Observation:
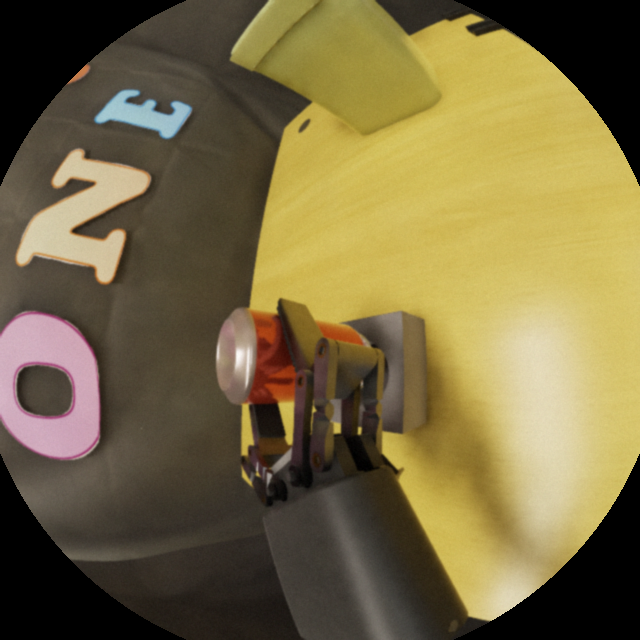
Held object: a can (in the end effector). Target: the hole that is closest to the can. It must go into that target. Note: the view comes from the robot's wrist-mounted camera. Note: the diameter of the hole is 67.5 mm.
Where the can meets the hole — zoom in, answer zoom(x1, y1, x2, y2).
zoom(210, 200, 510, 500)
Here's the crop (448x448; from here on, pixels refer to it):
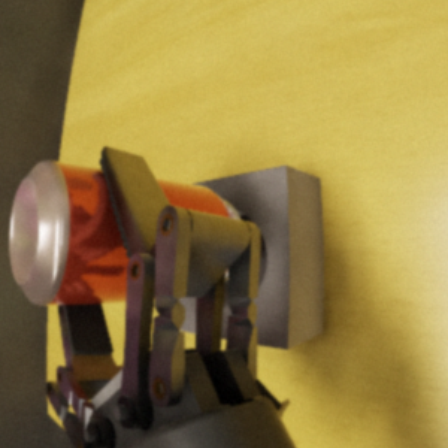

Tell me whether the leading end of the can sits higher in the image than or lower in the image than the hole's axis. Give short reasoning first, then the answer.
Leading end at [211, 241], hole at [224, 259]
Gap along the axis ≈ 25.7 mm
Pushed straight in, it lands at [236, 242]
Its miss has a component of 17.0 px toward the top of the picture
Scale that way ≈ 1.48 px/mm
Offset = 17.0 / 1.48 = 11.5 mm
=> higher

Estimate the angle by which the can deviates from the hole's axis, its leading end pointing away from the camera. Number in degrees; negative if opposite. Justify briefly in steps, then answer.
Leading end at [211, 241]
50 mm back along its center line: [143, 238]
If it were straight, that would be at [147, 237]
The difference has a component of 3.9 px further from the camera
At about 1.21 px/mm, that's 3.9 / 1.21 = 3.2 mm
Its rear end leans asin(3.2 / 50) = 4° that way, so its leading end points nearer to the camera
=> -4

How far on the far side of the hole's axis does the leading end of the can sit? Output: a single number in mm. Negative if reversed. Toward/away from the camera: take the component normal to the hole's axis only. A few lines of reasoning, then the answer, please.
Leading end at [211, 241], hole at [224, 259]
Gap along the axis ≈ 25.7 mm
Pushed straight in, it lands at [236, 242]
Its miss has a component of 11.4 px nearer to the camera
Scale that way ≈ 1.17 px/mm
Offset = 11.4 / 1.17 = 9.7 mm
=> -9.7

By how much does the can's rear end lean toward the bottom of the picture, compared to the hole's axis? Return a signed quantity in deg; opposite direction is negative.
0

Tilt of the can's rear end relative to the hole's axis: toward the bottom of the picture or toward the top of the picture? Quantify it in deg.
0°

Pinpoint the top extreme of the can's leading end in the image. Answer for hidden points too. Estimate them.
[211, 197]

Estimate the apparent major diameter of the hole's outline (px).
98 px

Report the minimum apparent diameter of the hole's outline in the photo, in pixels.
77 px

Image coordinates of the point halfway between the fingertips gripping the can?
[91, 204]

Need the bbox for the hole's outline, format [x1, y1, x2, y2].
[189, 210, 266, 308]

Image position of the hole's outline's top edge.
[225, 209]

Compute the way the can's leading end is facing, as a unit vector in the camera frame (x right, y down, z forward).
[0.79, 0.14, 0.60]
